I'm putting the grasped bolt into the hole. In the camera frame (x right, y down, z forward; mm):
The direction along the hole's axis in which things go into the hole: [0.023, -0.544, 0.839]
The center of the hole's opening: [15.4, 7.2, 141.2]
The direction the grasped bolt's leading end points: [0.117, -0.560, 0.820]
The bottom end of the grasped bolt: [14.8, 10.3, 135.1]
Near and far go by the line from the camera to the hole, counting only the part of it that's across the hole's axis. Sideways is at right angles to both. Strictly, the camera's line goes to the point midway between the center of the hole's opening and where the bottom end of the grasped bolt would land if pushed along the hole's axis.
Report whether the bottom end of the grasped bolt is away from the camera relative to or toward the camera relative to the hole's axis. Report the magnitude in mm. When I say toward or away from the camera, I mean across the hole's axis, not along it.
0.7 mm toward

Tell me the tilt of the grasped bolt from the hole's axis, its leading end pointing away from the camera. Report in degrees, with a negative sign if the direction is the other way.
-1

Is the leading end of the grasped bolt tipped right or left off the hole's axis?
Right
